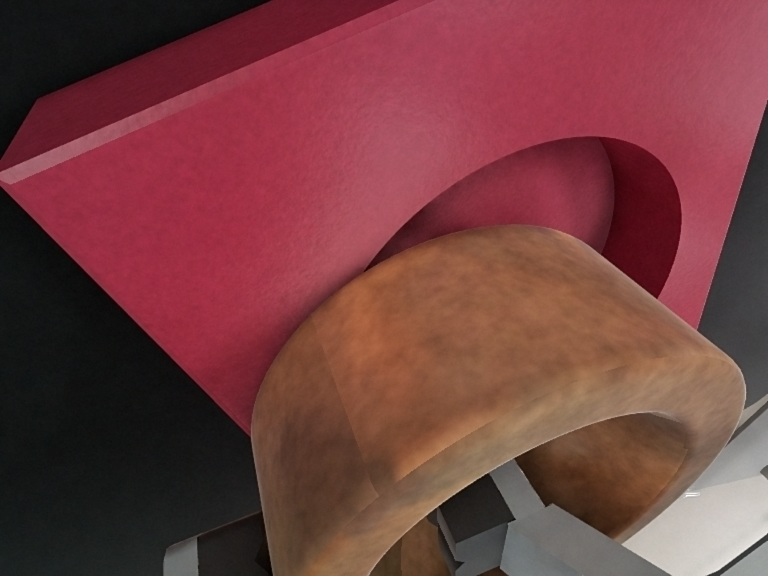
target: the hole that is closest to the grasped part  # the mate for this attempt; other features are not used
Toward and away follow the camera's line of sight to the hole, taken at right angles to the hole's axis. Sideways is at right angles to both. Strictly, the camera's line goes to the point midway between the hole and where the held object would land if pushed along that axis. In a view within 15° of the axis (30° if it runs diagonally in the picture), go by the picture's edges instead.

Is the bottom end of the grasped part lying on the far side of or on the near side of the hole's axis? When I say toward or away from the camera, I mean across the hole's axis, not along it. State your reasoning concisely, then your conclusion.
Leading end at (445,388), hole at (515,330)
Gap along the axis ≈ 0.8 mm
Pushed straight in, it lands at (443,385)
Its miss has a component of 3.4 px to the far side
Scale that way ≈ 2.75 px/mm
Offset = 3.4 / 2.75 = 1.2 mm
Answer: far side

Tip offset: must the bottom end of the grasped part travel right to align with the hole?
yes

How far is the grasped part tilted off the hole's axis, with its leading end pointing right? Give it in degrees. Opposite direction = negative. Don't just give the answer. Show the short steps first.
Leading end at (445,388)
10 mm back along its center line: (468,427)
If it were straight, that would be at (469,427)
The difference has a component of 1.0 px left
At about 5.25 px/mm, that's 1.0 / 5.25 = 0.2 mm
Its back end leans asin(0.2 / 10) = 1° that way, so its leading end points right
Answer: 1

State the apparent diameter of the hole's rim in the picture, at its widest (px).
414

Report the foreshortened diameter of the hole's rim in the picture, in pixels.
239

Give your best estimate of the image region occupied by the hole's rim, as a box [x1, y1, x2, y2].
[327, 136, 681, 455]

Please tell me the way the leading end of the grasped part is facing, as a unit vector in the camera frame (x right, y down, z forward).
[-0.34, -0.59, 0.73]
